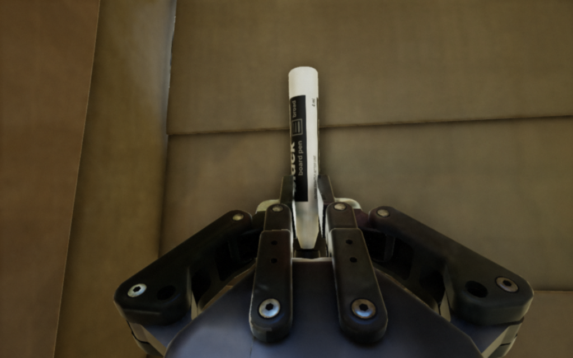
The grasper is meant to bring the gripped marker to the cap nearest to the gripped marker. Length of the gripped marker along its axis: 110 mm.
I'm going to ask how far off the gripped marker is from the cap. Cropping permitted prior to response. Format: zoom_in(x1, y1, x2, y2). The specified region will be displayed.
zoom_in(250, 180, 350, 280)
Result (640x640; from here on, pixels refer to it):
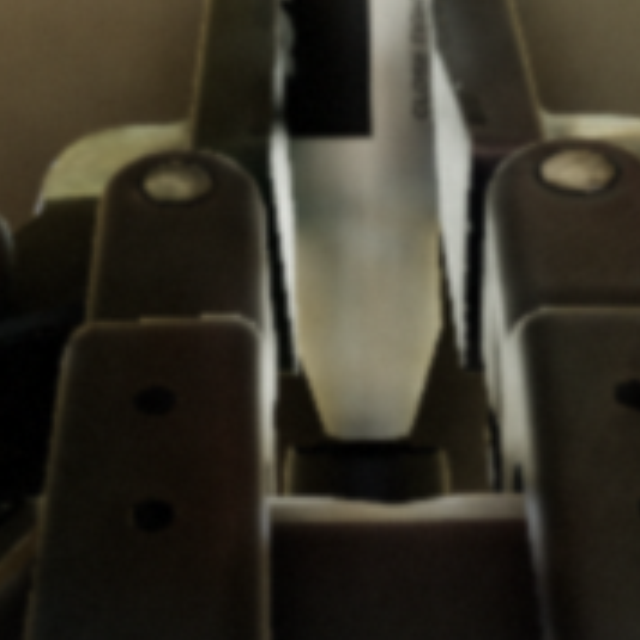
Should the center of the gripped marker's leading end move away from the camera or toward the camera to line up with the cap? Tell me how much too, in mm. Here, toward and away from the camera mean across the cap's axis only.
Hard to tell from this view: somewhere between 15 mm toward and 2 mm away. I'd look again from closer, or from another side.
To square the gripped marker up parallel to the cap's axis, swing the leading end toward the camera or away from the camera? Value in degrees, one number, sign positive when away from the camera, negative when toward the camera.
-8
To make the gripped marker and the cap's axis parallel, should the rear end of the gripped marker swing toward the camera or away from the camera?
away
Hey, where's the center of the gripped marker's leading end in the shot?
[367, 431]
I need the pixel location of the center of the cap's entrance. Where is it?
[365, 453]
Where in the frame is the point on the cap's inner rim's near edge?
[365, 460]
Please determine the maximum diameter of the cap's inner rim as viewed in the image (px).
151 px
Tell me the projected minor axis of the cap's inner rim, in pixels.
13 px
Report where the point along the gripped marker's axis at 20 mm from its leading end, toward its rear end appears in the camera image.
[362, 222]
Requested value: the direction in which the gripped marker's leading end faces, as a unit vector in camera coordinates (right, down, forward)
[0.02, 1.00, -0.05]
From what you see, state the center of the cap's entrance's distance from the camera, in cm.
16.8 cm
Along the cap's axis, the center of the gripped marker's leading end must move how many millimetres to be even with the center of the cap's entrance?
2 mm
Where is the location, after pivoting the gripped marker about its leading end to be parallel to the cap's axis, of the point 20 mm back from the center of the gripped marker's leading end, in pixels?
[363, 222]
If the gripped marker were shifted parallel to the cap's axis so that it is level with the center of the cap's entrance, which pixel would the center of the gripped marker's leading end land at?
[368, 451]
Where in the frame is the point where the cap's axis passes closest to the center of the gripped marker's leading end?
[365, 433]
